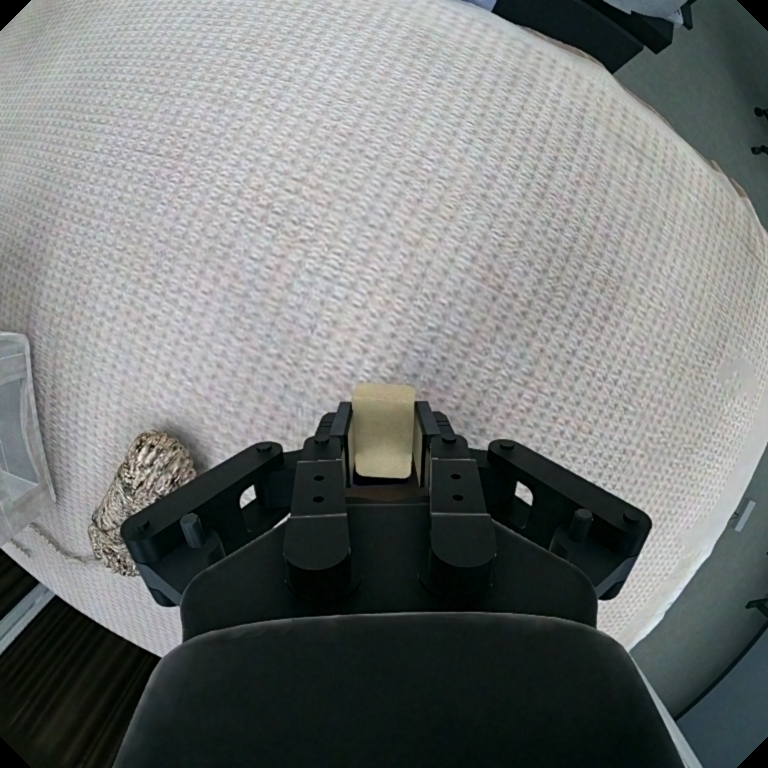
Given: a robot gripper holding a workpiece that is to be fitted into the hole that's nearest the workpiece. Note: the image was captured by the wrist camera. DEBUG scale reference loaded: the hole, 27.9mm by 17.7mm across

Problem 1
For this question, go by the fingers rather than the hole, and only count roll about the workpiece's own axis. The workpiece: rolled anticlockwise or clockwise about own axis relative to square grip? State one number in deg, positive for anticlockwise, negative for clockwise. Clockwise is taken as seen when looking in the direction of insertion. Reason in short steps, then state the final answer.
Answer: Across its leading end, its midline runs from [357, 465] to [410, 469]
Square in the fingers, that would run from [357, 467] to [410, 467]
So it's rolled about 7° clockwise
Final answer: -7

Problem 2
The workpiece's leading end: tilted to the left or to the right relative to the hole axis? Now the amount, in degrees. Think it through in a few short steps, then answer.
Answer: Leading end at [383, 467]
30 mm back along its center line: [383, 415]
If it were straight, that would be at [383, 416]
The difference has a component of 0.5 px to the right
At about 2.38 px/mm, that's 0.5 / 2.38 = 0.2 mm
Its back end leans asin(0.2 / 30) = 0° that way
Final answer: 0°

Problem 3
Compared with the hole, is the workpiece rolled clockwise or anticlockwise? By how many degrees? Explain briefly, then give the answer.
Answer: Across its leading end, its midline runs from [357, 465] to [410, 469]
Matched to the hole, that would run from [357, 468] to [410, 466]
So it's rolled about 8° clockwise
Final answer: 8° clockwise

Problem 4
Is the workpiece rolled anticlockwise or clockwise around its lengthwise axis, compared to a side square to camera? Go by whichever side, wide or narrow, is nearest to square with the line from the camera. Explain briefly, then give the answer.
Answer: Across its leading end, its midline runs from [357, 465] to [410, 469]
Square to the camera, that would run from [357, 467] to [410, 467]
So it's rolled about 6° clockwise
Final answer: clockwise

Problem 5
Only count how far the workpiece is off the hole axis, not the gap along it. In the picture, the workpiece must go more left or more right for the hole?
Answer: More left

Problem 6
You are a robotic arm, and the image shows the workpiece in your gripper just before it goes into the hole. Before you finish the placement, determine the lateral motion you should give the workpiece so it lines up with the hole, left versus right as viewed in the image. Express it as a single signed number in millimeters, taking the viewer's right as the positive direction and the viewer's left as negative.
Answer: -1.7 mm
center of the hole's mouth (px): [380, 471]
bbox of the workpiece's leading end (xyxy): [356, 456, 411, 479]
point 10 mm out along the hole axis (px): [380, 456]
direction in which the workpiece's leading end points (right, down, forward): [0.00, 0.87, 0.49]
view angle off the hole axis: 45°
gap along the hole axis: 2.4 mm
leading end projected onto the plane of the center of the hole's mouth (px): [384, 471]
